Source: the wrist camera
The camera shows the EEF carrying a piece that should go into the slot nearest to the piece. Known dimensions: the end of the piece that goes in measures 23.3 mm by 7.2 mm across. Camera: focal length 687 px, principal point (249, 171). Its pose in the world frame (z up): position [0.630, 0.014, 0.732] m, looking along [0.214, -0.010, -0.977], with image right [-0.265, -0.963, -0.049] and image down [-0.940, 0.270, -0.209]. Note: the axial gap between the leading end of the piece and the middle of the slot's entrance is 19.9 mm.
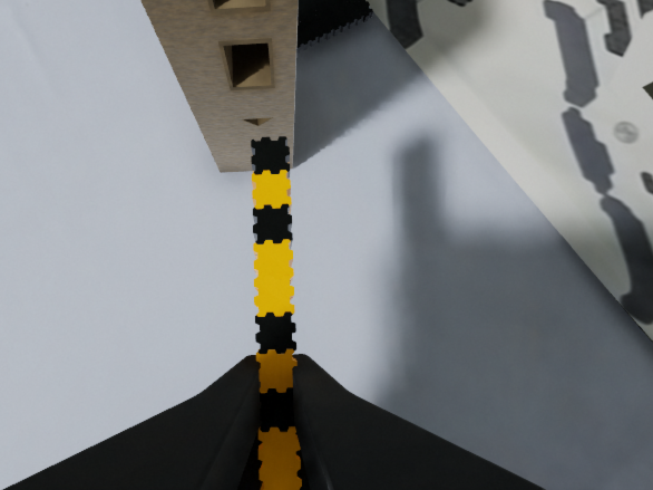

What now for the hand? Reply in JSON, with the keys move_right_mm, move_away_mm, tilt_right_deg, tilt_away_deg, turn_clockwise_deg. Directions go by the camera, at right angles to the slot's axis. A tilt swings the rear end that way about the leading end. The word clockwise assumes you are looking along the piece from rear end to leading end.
{"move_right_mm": -3.5, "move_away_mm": 4.7, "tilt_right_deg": 1, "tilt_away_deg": 0, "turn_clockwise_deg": -1}
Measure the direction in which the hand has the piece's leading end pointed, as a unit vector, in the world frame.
[0.97, -0.25, -0.01]
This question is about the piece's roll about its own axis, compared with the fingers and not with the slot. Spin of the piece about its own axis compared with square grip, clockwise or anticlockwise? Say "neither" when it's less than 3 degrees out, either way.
neither
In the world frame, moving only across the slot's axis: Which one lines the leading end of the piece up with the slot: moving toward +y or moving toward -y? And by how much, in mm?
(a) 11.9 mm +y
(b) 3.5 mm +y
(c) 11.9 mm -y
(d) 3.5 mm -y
b
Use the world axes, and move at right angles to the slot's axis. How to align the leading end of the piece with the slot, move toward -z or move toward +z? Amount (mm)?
-z, 4.6 mm
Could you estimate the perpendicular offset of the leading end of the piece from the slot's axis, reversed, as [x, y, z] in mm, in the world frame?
[0.8, 3.5, -4.6]
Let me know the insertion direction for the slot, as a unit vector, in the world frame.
[0.97, -0.23, 0.00]
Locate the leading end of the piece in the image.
(269, 151)
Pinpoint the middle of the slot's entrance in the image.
(249, 67)
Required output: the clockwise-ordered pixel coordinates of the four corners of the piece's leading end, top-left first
(250, 136), (287, 135), (285, 164), (254, 165)
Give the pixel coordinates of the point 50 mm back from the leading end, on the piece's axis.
(276, 413)
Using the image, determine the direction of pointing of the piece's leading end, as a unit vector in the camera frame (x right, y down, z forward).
[-0.02, -0.98, 0.22]
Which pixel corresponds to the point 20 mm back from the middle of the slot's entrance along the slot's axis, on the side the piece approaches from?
(252, 157)
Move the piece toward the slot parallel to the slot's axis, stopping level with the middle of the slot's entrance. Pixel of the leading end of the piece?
(265, 58)
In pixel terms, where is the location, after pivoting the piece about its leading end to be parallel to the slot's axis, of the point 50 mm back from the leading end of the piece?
(281, 412)
